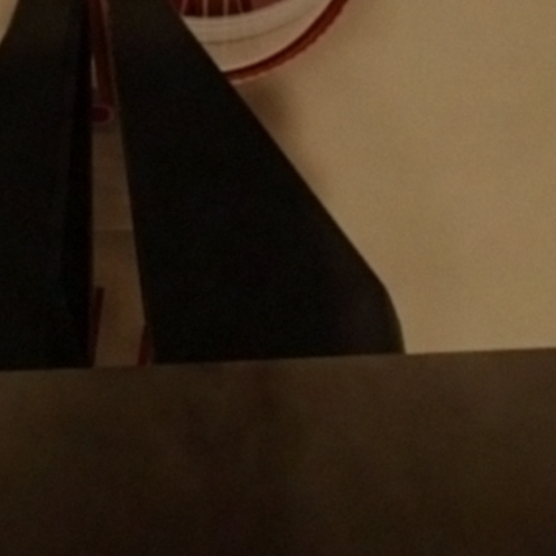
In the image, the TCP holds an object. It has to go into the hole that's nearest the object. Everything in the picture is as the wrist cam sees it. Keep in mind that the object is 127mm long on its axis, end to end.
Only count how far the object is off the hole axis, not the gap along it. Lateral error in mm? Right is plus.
5.5 mm
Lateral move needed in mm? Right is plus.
-5.5 mm
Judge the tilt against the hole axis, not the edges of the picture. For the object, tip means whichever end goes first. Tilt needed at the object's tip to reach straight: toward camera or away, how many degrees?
Away, 3.8°
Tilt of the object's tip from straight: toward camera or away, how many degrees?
Toward, 3.8°
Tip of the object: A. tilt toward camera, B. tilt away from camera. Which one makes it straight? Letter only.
B
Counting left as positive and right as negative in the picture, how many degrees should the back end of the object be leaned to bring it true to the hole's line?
1.8°
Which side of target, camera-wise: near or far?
Near.
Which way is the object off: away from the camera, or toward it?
toward
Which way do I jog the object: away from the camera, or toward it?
away
